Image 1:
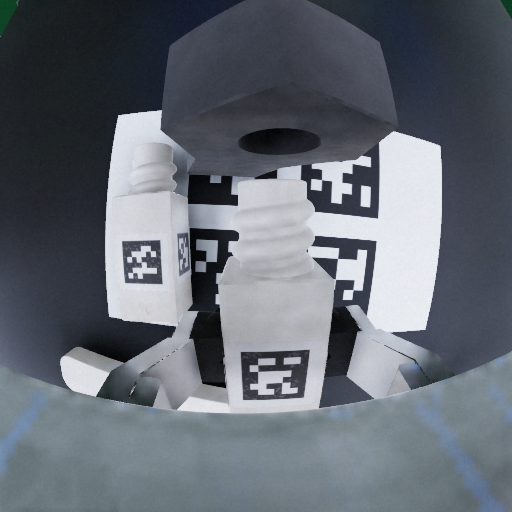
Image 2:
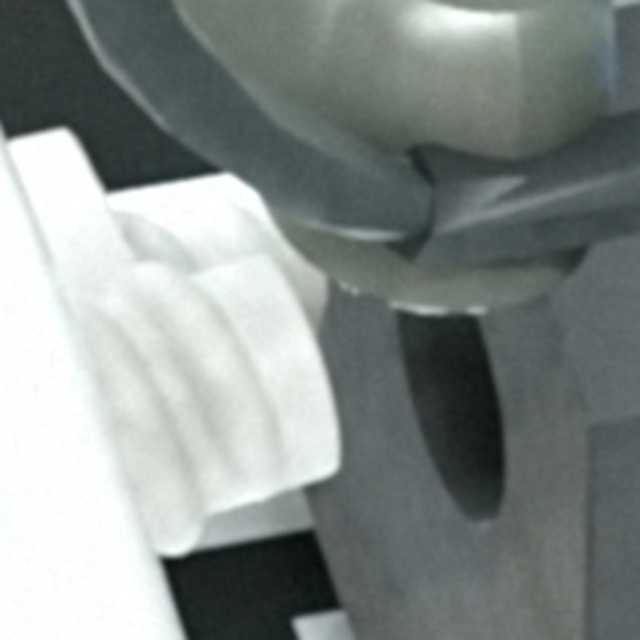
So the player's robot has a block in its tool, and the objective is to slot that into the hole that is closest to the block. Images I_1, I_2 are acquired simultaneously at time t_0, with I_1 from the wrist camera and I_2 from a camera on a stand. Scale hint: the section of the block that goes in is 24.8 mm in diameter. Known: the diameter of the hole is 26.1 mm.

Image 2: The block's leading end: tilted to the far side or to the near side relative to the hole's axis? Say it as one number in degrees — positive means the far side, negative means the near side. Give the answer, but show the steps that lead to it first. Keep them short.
Leading end at (299, 363)
10 mm back along its center line: (190, 398)
If it were straight, that would be at (190, 389)
The difference has a component of 2.2 px to the far side
At about 3.0 px/mm, that's 2.2 / 3.0 = 0.7 mm
Its back end leans asin(0.7 / 10) = 4° that way, so its leading end points to the near side
So: -4

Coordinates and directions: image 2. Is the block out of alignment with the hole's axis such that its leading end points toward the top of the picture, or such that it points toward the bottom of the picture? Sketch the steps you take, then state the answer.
Leading end at (299, 363)
10 mm back along its center line: (190, 398)
If it were straight, that would be at (190, 389)
The difference has a component of 8.7 px toward the bottom of the picture
At about 11.6 px/mm, that's 8.7 / 11.6 = 0.8 mm
Its back end leans asin(0.8 / 10) = 5° that way, so its leading end points toward the top of the picture
So: Up
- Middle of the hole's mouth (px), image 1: (279, 143)
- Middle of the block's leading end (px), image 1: (272, 181)
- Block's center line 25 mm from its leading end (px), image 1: (273, 264)
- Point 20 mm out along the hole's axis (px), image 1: (281, 206)
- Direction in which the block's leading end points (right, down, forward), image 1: [-0.02, -0.97, -0.22]
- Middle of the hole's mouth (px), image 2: (450, 380)
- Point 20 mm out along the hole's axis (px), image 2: (233, 432)
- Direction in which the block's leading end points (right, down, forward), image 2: [0.92, -0.30, 0.26]
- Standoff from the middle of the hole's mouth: 12.9 mm
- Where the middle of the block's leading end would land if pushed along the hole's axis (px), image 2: (438, 329)
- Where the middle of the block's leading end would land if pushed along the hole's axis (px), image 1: (270, 139)

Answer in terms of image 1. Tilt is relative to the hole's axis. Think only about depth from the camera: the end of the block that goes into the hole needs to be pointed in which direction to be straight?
Away from the camera

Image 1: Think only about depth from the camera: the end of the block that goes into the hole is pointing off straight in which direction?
Toward the camera
